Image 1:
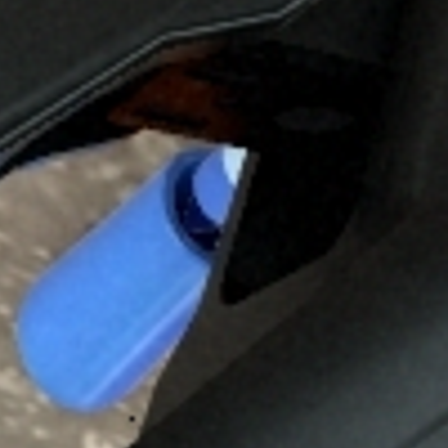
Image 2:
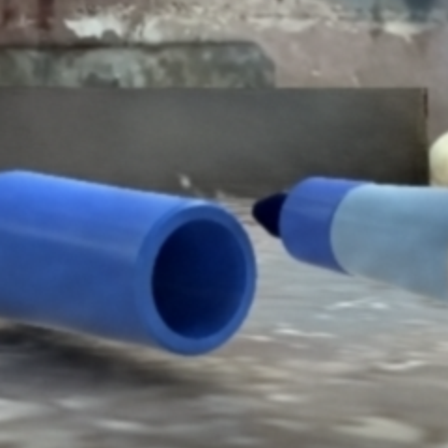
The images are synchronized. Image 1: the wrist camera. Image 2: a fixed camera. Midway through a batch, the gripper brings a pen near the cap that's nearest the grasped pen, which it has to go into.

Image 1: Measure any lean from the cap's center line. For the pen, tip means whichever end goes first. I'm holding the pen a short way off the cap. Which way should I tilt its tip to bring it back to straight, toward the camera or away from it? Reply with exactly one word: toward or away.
away
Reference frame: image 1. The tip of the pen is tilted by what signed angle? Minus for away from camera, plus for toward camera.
+4°
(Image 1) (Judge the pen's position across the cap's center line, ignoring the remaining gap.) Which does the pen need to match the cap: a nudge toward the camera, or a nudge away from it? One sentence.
It needs a nudge away from the camera.
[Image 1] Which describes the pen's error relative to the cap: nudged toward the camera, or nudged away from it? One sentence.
It's nudged toward the camera.
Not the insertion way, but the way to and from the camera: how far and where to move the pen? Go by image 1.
7.6 mm farther from the camera
